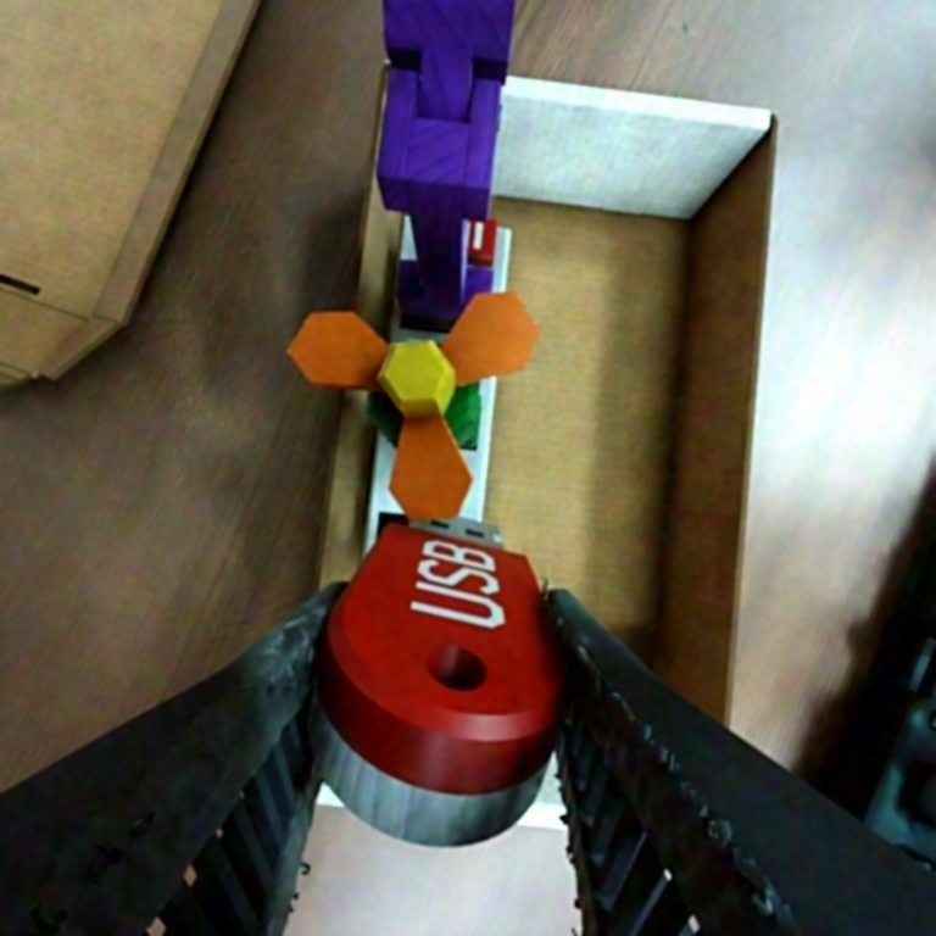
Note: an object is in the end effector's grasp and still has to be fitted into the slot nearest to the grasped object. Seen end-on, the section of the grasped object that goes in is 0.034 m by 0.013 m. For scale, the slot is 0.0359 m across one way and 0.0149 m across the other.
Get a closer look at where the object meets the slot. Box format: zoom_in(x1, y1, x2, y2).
zoom_in(240, 440, 620, 820)
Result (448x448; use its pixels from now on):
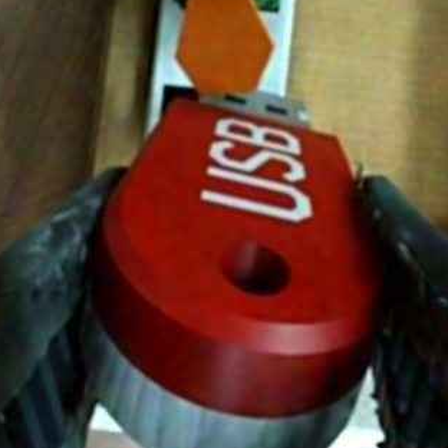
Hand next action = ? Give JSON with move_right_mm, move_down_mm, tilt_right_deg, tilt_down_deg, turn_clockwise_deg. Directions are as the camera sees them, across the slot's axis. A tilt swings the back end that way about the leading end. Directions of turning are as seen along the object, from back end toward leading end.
{"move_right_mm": -15.5, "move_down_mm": 7.3, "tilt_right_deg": 1, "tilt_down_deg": -13, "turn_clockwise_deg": -9}
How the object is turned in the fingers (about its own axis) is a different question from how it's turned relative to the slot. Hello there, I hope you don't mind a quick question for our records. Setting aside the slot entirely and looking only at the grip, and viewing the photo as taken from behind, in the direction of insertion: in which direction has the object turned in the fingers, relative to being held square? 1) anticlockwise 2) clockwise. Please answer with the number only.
2
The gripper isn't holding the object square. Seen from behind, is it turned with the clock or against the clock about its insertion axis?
It's turned with the clock.
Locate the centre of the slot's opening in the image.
[214, 117]
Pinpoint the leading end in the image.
[252, 105]
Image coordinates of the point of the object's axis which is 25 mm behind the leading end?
[249, 133]
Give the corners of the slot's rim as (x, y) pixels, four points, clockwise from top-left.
[167, 89], [265, 99], [260, 144], [162, 134]
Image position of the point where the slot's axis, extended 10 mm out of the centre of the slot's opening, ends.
[211, 120]
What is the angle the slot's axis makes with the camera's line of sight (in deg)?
9.6
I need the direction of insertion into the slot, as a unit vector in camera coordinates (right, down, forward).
[-0.02, 0.05, 1.00]
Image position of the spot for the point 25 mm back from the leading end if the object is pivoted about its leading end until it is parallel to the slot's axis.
[250, 114]
